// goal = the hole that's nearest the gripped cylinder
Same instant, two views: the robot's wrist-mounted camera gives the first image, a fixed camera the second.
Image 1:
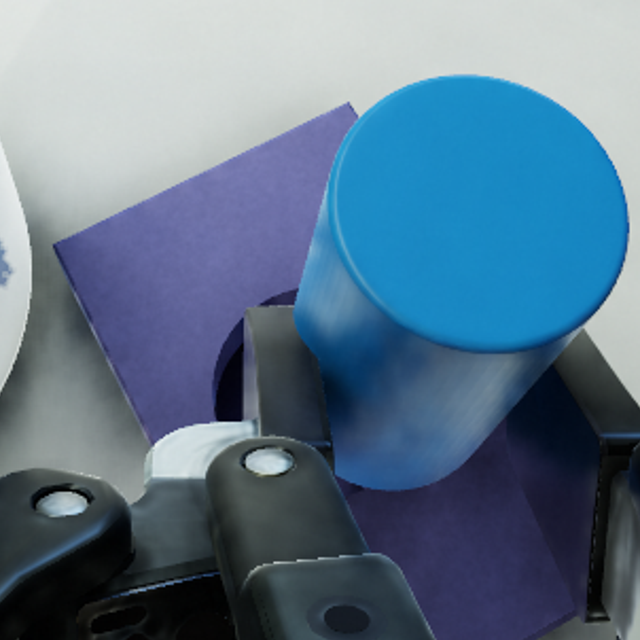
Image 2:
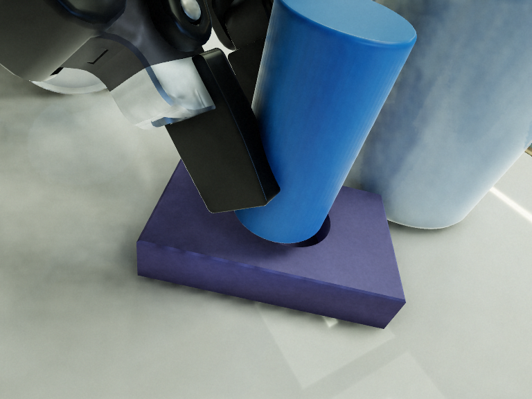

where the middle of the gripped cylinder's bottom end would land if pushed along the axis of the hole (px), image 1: (380, 396)
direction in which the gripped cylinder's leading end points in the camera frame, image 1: [-0.07, 0.43, 0.90]
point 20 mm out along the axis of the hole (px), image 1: (326, 351)
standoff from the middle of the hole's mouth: 7.9 mm
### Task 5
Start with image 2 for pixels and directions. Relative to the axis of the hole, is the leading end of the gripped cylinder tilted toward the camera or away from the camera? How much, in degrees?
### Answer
away, 4°
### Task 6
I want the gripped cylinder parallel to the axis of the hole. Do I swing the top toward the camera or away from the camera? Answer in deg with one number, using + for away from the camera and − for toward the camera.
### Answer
4
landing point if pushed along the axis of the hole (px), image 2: (272, 224)
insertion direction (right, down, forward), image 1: [0.00, 0.39, 0.92]
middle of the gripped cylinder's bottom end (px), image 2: (277, 206)
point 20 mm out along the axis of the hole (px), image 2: (304, 167)
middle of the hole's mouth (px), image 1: (319, 389)
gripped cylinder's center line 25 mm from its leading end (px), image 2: (300, 144)
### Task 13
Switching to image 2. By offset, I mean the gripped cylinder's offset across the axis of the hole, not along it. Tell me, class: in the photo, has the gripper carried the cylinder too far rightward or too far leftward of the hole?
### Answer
It has carried it too far leftward.
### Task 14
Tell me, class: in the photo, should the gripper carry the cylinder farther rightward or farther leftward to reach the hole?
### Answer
It should carry it farther rightward.
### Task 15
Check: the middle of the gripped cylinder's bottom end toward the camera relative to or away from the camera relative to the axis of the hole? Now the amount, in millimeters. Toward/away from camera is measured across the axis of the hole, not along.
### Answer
toward, 7.7 mm
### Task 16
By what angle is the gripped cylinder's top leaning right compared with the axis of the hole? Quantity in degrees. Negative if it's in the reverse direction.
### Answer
1
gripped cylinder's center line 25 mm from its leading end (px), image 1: (417, 322)
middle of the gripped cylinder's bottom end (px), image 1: (385, 383)
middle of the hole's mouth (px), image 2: (288, 213)
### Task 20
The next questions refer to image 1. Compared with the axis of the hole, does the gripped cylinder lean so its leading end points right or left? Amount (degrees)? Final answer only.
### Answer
left, 3°
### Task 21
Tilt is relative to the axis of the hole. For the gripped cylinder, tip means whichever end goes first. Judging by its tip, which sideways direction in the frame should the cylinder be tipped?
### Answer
Right
